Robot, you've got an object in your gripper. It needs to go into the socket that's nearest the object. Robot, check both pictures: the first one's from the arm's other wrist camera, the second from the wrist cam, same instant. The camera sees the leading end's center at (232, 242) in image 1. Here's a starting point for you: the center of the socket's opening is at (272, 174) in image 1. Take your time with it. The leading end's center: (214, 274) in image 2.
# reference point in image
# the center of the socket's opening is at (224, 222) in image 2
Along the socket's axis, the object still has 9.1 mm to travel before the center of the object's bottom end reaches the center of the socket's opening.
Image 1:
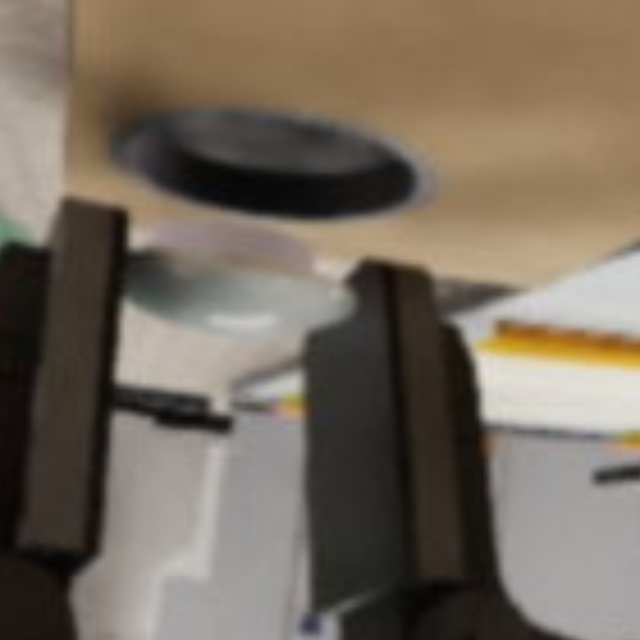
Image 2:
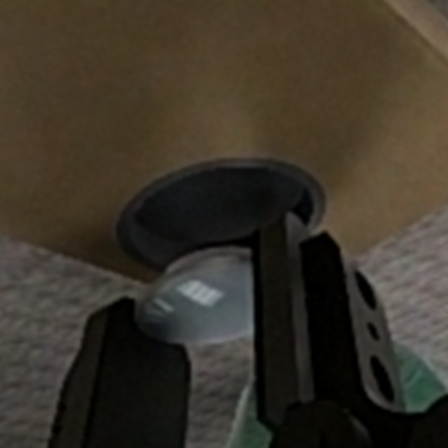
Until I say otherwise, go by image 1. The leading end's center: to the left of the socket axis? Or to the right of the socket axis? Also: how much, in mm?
Left, 3.7 mm

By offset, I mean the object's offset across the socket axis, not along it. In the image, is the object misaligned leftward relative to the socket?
Yes
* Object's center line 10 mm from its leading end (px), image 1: (220, 328)
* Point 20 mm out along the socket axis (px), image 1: (253, 341)
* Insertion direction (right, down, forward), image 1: [0.11, -0.91, 0.40]
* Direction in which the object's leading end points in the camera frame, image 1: [0.12, -0.92, 0.37]
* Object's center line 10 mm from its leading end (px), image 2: (223, 326)
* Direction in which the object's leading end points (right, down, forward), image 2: [-0.22, -0.75, 0.63]
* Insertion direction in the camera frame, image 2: [-0.20, -0.73, 0.65]
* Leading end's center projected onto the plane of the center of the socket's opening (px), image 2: (208, 231)
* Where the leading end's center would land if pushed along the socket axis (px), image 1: (241, 168)

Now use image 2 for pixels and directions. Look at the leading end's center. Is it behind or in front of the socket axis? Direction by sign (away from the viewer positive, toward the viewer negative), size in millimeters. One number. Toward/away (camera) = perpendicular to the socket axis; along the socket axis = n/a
2.1

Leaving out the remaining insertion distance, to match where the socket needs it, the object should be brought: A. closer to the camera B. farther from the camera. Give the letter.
A

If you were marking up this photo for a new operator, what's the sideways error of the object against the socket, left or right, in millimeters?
Left, 3.1 mm

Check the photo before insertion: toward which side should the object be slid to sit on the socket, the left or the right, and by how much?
The right, 3.1 mm
